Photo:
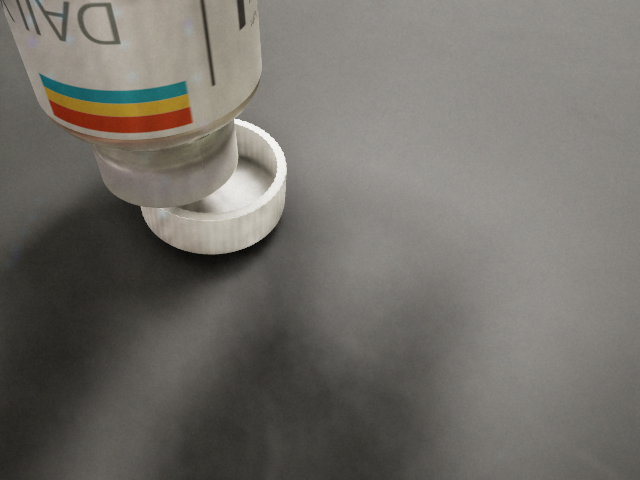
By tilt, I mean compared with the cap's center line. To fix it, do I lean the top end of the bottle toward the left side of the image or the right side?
Right side
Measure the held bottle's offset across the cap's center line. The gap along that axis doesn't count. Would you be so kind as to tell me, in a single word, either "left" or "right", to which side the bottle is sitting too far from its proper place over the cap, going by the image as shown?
left
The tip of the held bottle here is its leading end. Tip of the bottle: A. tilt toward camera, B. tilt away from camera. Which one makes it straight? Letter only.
B
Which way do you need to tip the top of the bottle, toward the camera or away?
toward
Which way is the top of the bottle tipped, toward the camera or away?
away
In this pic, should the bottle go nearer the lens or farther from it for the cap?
Farther
